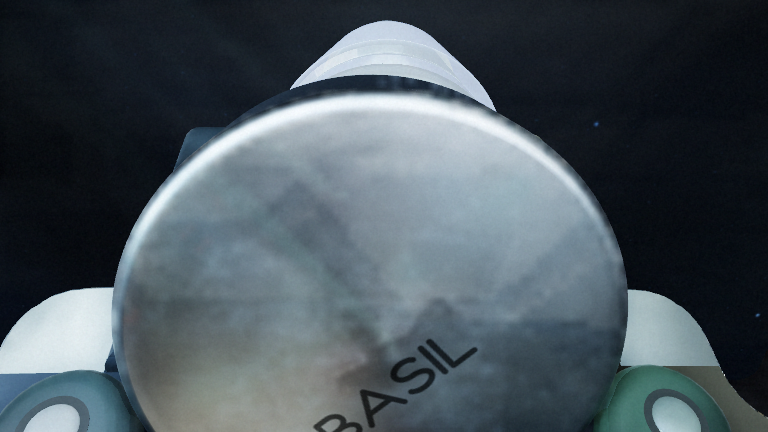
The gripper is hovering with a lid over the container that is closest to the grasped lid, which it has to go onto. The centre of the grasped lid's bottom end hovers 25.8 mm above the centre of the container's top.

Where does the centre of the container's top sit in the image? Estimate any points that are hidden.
(386, 190)

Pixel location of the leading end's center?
(371, 281)

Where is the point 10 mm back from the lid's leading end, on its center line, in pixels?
(375, 333)

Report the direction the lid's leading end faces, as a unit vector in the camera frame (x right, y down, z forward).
[-0.06, -0.35, 0.93]

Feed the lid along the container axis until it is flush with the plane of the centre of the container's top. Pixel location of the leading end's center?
(376, 194)

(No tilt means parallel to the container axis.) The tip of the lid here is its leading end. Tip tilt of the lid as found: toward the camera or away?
As found, the tip is tilted 3.5° away from the camera.

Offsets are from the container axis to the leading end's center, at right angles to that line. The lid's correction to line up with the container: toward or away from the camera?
Toward

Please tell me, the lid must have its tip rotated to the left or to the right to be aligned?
To the right.

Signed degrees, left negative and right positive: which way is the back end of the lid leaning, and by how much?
+3.5°
